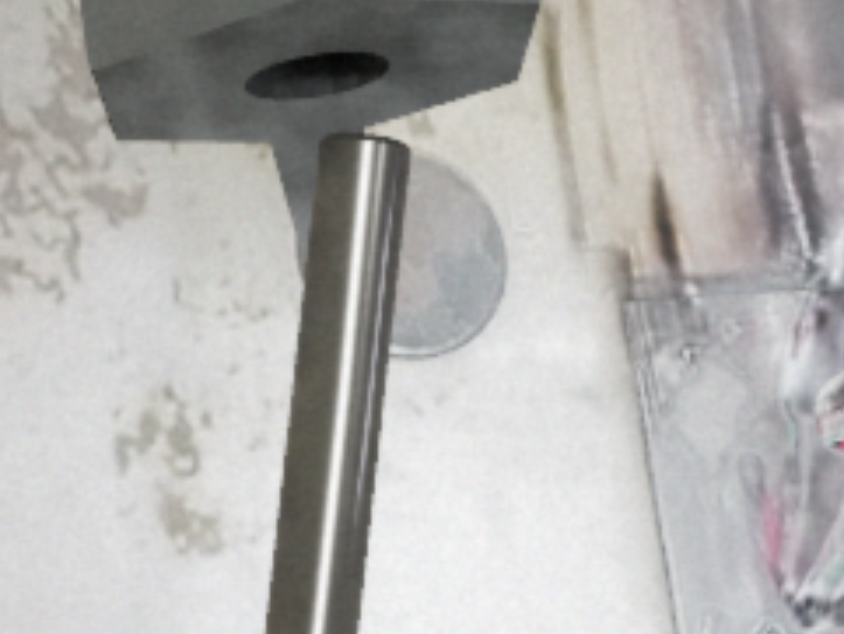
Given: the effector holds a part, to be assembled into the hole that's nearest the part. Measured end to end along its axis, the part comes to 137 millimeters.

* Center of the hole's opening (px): [317, 76]
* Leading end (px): [366, 139]
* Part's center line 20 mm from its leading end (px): [327, 530]
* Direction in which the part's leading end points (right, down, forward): [0.10, -0.99, 0.08]
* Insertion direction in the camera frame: [-0.14, -0.97, 0.22]
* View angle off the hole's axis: 73°
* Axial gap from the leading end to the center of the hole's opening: 3 mm
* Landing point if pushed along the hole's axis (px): [357, 87]
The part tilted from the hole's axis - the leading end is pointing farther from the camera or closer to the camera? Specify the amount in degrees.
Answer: Closer, 7°
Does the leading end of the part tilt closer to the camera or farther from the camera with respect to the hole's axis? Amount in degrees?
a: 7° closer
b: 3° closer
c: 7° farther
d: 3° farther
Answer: a
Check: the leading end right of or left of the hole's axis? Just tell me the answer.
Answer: Right
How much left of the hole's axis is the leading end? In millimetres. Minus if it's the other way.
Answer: -2
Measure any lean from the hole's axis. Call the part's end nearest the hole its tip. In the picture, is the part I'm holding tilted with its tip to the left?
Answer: No
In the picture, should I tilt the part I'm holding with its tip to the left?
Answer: Yes
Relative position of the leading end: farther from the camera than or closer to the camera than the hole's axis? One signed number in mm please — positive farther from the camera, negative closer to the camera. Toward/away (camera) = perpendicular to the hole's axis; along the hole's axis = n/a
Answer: 3
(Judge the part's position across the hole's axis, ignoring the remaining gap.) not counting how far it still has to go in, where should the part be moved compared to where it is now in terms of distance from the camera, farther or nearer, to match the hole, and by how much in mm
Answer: nearer, 3 mm
